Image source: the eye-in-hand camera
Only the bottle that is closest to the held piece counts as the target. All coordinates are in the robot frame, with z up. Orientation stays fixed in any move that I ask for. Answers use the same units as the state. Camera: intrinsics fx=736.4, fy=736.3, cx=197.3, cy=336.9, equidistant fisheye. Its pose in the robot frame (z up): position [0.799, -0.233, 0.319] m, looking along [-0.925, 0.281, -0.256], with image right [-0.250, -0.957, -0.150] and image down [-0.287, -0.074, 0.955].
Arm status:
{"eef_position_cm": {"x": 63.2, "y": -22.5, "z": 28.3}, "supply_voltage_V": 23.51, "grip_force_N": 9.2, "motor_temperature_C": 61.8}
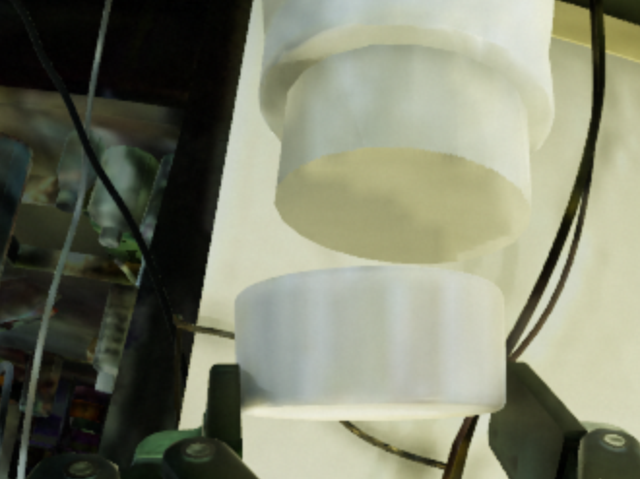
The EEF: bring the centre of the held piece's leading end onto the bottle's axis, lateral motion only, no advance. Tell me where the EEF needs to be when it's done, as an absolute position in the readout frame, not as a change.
{"x": 64.9, "y": -23.2, "z": 28.3}
